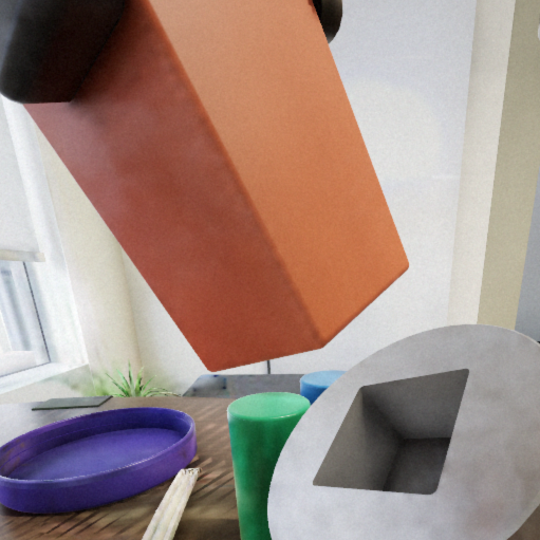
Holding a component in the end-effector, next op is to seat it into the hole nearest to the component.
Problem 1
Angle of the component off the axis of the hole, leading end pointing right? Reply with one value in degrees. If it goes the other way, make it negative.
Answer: -10

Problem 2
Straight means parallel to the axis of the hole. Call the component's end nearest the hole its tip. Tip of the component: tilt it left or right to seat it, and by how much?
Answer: Right by 10°

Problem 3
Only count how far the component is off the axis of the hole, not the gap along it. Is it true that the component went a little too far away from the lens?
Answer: No

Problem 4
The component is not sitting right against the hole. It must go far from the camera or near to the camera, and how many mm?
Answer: Far from the camera, by 2 mm.

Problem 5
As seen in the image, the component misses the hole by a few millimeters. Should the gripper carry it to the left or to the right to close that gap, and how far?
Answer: To the left, 1 mm

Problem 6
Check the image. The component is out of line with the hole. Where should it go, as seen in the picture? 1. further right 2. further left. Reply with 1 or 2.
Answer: 2

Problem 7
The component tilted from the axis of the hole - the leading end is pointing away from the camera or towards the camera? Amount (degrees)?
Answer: 6° towards

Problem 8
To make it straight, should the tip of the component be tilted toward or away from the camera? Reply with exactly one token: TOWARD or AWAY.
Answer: AWAY
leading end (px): (310, 321)
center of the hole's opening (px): (388, 427)
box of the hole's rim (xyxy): [310, 367, 471, 495]
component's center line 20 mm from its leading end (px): (250, 208)
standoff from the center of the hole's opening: 32 mm
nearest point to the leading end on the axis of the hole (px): (304, 321)
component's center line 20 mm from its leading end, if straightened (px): (230, 220)
